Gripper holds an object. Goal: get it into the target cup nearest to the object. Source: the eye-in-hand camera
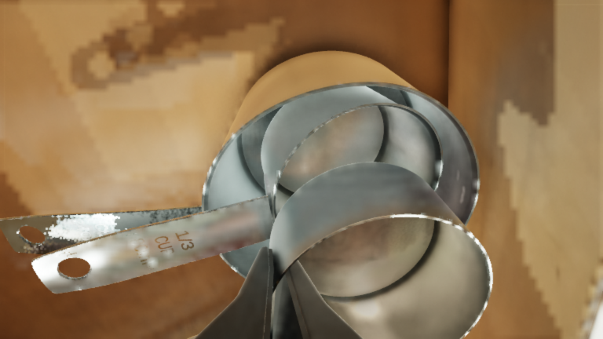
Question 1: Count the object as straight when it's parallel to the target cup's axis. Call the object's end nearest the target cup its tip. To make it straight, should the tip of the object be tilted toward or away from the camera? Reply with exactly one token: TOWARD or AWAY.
TOWARD
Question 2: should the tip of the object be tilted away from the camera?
no
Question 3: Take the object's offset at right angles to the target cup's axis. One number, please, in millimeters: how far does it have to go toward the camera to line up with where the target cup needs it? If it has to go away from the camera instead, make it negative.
+7.6 mm
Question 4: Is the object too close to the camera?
No.
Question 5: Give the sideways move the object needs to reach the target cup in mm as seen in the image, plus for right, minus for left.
-0.7 mm
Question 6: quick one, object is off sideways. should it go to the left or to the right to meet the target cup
to the left
